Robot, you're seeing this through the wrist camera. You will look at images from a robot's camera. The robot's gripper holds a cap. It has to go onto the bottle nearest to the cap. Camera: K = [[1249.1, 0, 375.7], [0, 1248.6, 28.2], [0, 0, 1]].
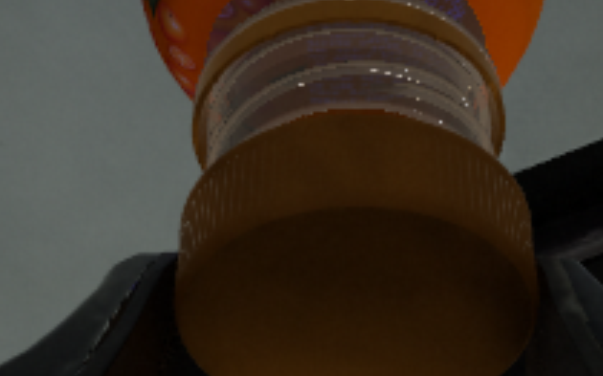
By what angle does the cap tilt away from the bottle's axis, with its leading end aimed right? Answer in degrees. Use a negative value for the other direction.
+1
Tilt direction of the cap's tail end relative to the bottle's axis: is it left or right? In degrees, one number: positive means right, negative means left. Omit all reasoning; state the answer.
-1
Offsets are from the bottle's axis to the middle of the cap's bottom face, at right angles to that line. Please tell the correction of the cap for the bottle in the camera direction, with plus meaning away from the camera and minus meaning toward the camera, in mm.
+3.1 mm
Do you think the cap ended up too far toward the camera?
Yes
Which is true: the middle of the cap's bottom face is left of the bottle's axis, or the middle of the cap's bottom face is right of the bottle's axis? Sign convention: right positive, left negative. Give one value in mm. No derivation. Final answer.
+0.3
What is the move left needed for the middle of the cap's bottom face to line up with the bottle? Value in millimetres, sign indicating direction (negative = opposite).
+0.3
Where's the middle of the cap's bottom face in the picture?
[356, 238]
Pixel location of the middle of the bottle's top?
[351, 201]
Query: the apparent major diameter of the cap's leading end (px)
350 px
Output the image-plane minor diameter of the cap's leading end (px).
229 px
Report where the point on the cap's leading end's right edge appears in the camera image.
[530, 234]
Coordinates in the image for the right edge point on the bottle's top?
[491, 196]
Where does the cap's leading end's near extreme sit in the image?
[351, 112]
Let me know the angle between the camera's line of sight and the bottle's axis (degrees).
48°
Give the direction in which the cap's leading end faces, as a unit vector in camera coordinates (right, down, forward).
[-0.02, -0.65, 0.76]
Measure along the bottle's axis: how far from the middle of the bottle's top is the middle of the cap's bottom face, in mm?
8.3 mm
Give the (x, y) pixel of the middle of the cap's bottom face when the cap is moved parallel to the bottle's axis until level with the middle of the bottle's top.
[354, 184]
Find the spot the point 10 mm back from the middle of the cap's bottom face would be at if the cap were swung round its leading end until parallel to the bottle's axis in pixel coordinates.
[358, 310]
